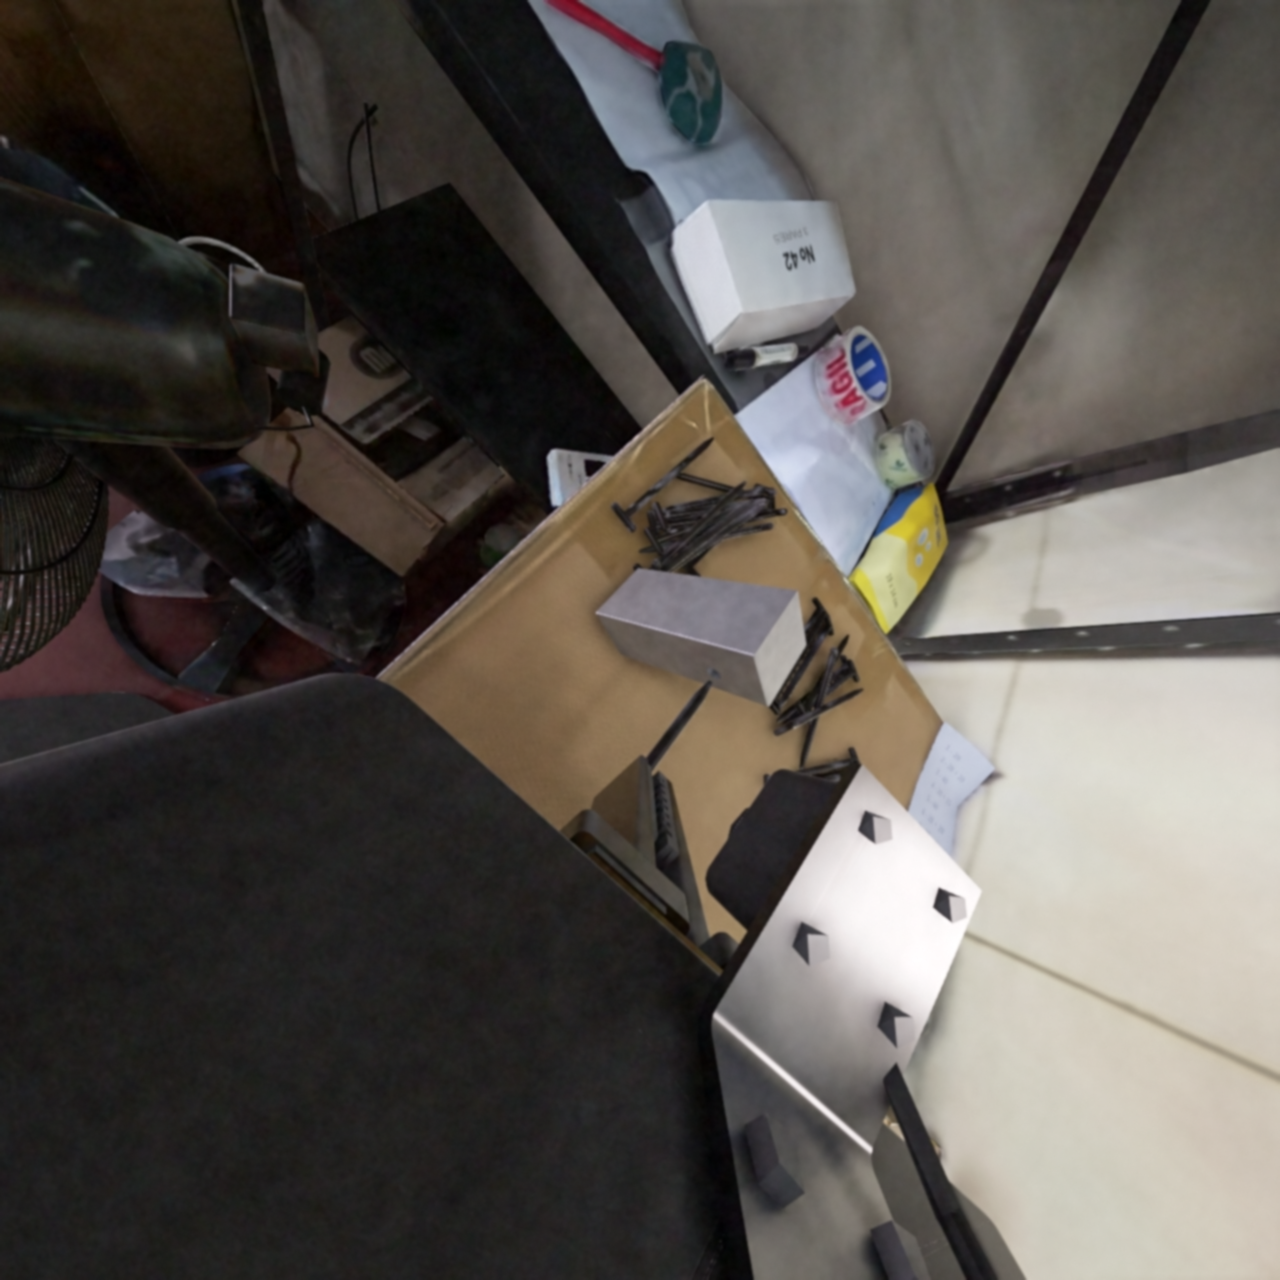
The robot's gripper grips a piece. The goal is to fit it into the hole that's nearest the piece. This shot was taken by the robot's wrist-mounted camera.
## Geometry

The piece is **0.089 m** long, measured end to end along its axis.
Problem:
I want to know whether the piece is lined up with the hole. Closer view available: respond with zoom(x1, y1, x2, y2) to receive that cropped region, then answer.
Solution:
zoom(650, 650, 750, 750)
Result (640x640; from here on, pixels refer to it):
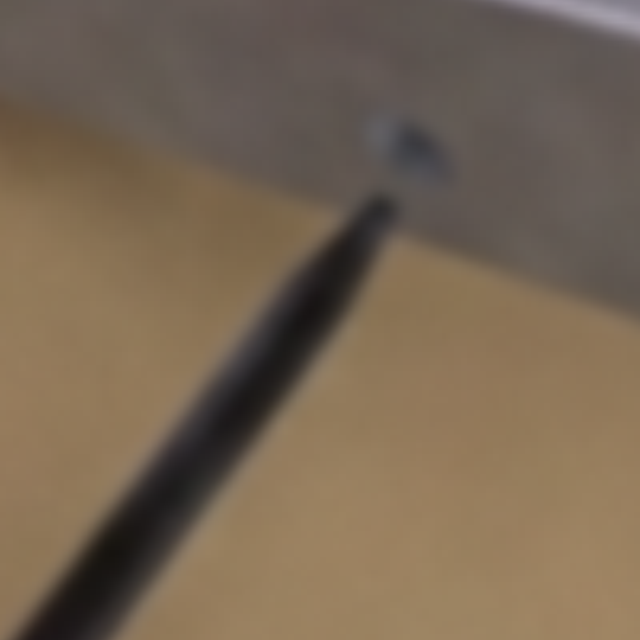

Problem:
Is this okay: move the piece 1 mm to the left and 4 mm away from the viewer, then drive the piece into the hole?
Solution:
Yes. It's already straight, so go ahead.
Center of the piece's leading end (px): (390, 199)
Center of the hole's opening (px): (409, 150)
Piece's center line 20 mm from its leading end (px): (217, 432)
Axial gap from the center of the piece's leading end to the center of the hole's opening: 6 mm
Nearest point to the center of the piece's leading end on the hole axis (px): (363, 214)
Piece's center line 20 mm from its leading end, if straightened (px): (221, 438)
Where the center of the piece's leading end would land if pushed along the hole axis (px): (437, 133)
